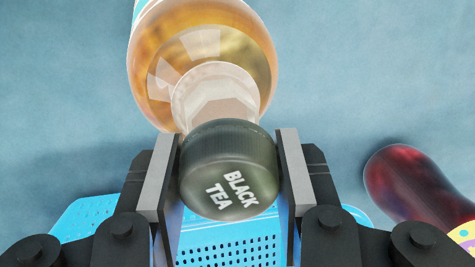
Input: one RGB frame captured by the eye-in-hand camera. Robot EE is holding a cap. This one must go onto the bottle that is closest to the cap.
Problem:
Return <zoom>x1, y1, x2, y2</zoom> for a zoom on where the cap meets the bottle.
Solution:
<zoom>120, 50, 310, 240</zoom>
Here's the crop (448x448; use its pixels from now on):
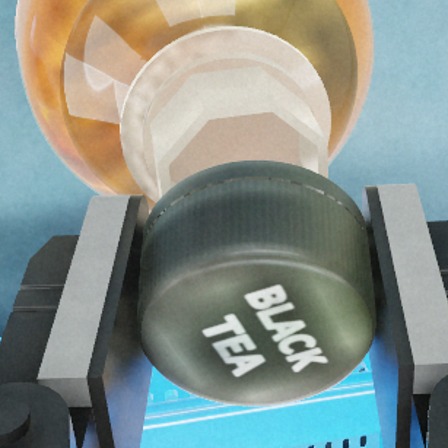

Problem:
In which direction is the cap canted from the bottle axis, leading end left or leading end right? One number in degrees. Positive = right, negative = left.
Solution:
+12

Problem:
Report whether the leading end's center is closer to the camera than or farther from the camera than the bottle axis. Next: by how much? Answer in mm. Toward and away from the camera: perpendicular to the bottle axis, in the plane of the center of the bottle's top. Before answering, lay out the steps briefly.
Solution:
Leading end at [255, 245], bottle at [246, 183]
Gap along the axis ≈ 6.0 mm
Pushed straight on, it lands at [248, 223]
Its miss has a component of 38.5 px farther from the camera
Scale that way ≈ 6.32 px/mm
Offset = 38.5 / 6.32 = 6.1 mm
=> 6.1 mm farther

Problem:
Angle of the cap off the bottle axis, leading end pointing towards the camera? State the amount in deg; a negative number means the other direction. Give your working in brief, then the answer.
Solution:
Leading end at [255, 245]
10 mm back along its center line: [256, 300]
If it were straight, that would be at [269, 286]
The difference has a component of 11.8 px farther from the camera
At about 6.55 px/mm, that's 11.8 / 6.55 = 1.8 mm
Its rear end leans asin(1.8 / 10) = 10° that way, so its leading end points closer to the camera
=> +10

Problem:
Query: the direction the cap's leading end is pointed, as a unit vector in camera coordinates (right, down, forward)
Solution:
[-0.03, -0.67, 0.75]

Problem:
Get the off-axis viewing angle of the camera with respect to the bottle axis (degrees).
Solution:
29
